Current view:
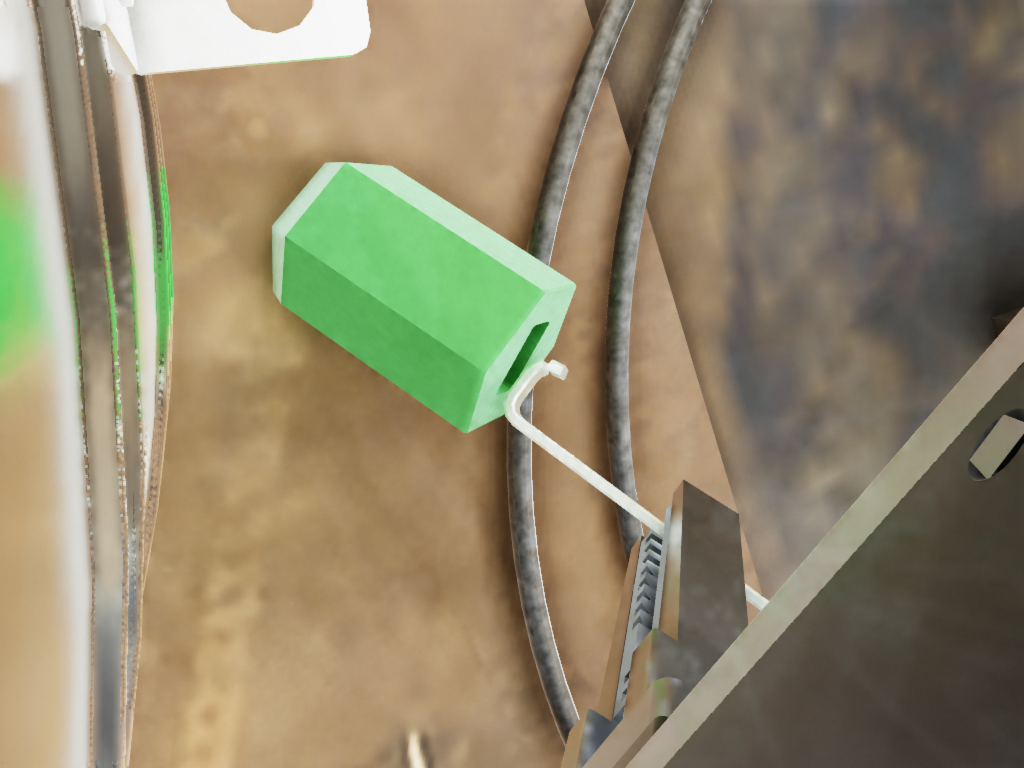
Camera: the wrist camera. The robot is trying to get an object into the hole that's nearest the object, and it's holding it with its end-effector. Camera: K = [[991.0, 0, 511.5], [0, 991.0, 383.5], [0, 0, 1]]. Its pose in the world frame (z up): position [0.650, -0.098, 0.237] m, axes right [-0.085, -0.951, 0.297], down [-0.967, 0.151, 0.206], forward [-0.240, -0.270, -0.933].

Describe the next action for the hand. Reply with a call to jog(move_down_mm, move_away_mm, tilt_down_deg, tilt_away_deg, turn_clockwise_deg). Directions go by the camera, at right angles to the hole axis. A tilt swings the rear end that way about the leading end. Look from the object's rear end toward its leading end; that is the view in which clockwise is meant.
jog(-4.1, -4.8, -2, -3, -21)
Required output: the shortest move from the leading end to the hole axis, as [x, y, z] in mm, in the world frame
[4.9, -0.6, 4.0]
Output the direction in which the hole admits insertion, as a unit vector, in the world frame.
[0.54, 0.62, -0.57]
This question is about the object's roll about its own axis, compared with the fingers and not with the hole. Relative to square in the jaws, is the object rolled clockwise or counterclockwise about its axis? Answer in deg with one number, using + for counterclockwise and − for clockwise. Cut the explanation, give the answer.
-24
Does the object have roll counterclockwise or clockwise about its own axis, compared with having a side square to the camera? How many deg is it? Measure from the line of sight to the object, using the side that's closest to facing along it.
clockwise, 1°
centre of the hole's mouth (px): (522, 358)
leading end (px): (519, 381)
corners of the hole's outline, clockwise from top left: (533, 325), (550, 320), (512, 388), (494, 397)
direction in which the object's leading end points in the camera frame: [-0.79, -0.58, 0.18]
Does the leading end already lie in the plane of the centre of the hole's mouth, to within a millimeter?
yes
